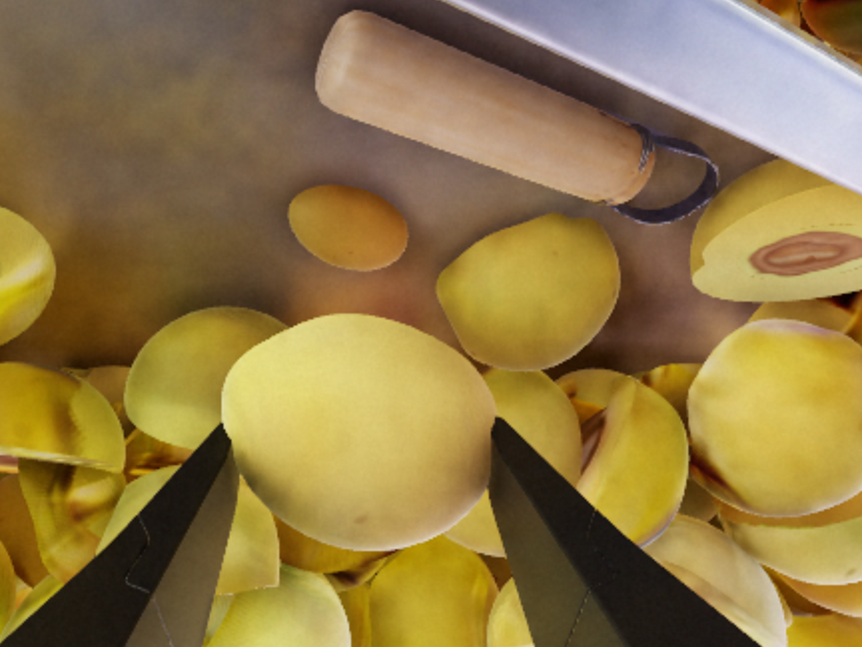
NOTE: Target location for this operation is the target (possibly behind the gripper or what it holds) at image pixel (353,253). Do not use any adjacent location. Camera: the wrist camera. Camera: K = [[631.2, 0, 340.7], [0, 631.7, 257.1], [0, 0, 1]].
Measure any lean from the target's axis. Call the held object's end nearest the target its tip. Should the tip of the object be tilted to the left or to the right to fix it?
The tip should be tilted to the left.

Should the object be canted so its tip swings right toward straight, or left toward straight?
Left

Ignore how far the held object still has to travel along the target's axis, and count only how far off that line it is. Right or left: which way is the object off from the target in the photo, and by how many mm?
Left, 4.7 mm

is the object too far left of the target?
yes

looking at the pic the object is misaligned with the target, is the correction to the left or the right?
to the right

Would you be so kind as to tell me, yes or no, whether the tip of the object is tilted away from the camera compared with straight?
Yes

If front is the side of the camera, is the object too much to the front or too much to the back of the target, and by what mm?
Too much to the back, 4.0 mm.

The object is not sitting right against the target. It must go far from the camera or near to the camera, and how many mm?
Near to the camera, by 4.0 mm.
